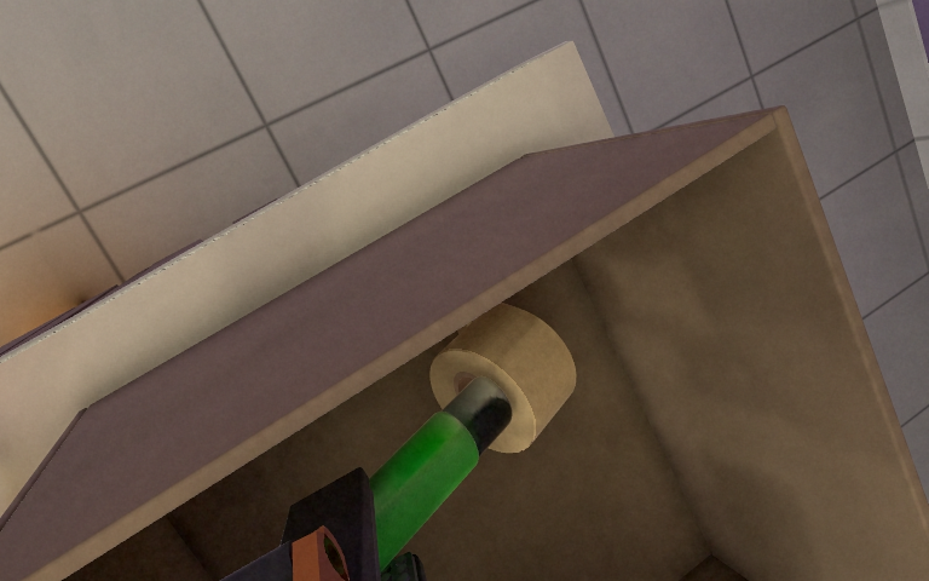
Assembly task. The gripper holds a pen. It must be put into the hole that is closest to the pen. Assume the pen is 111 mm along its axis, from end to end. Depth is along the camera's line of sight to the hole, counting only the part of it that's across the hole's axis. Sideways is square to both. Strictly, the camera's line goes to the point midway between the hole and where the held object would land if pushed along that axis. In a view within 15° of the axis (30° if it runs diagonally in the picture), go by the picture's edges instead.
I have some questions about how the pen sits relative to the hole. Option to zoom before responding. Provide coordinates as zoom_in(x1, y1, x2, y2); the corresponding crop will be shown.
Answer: zoom_in(260, 281, 560, 581)
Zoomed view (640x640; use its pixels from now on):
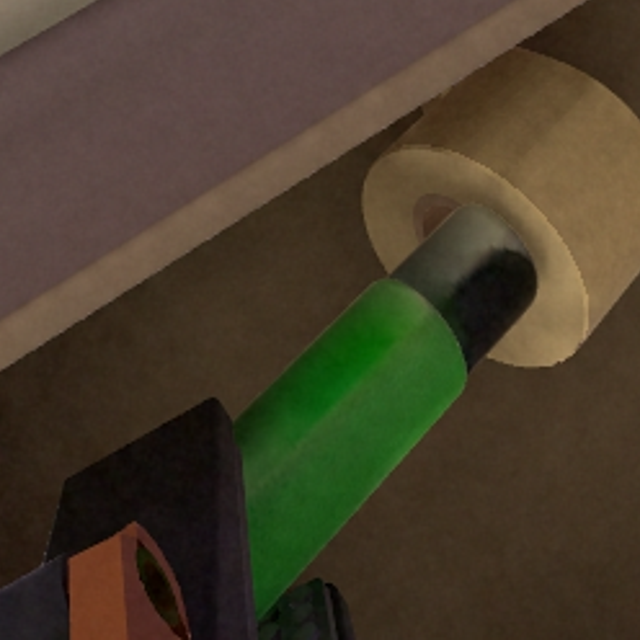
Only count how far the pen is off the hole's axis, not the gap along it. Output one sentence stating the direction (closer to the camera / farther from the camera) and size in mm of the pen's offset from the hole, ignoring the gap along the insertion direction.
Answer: The pen is 11.7 mm closer to the camera.
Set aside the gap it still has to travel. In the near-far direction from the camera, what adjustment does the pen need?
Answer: Move it farther from the camera.
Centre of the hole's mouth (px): [468, 260]
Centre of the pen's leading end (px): [501, 248]
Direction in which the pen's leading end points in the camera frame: [0.60, -0.50, 0.62]
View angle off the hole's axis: 56°
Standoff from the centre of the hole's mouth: 2.1 mm
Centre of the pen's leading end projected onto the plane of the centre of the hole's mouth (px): [509, 240]
